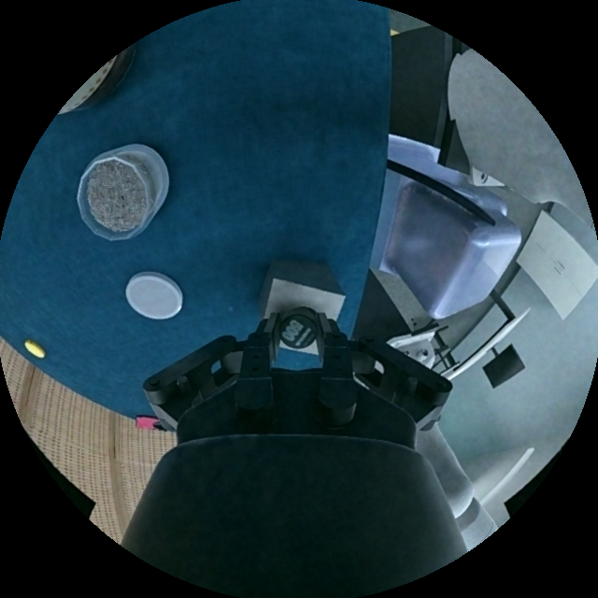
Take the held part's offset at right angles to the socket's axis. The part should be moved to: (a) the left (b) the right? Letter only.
b

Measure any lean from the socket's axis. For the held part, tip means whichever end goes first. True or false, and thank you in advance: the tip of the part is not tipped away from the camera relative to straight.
False
